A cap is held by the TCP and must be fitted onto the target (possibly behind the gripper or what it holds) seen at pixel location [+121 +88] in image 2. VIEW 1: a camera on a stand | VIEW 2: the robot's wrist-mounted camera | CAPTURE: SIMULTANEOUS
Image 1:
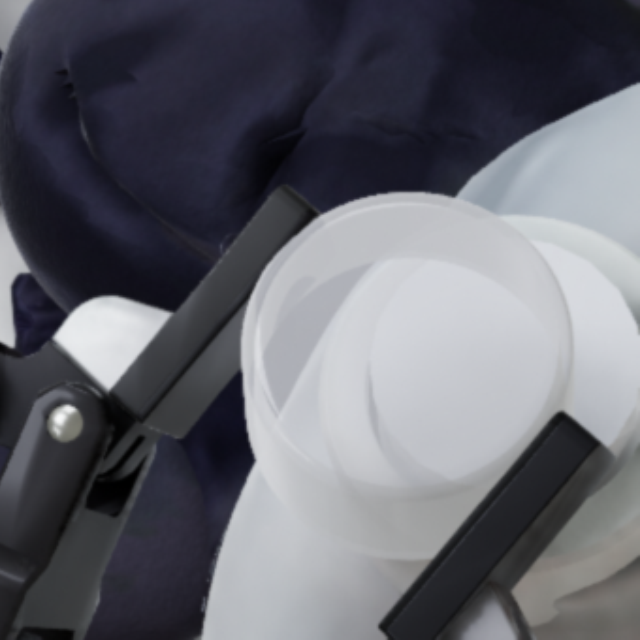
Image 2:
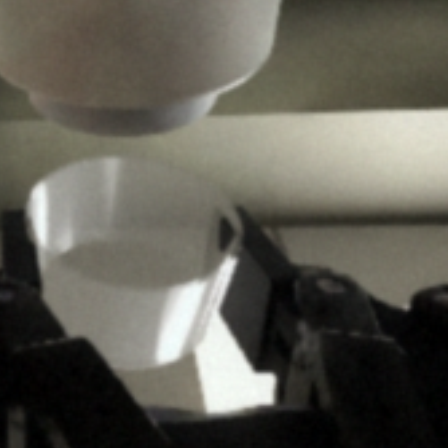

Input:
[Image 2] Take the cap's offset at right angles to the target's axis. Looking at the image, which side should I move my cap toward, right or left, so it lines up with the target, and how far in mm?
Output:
Left, 3.9 mm
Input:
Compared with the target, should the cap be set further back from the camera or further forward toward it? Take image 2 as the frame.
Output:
Further back
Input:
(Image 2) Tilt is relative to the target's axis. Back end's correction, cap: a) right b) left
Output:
a
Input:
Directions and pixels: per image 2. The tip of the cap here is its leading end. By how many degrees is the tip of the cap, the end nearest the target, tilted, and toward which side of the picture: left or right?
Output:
4° to the right
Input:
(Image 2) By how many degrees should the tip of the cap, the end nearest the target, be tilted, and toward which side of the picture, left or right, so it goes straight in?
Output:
4° to the left
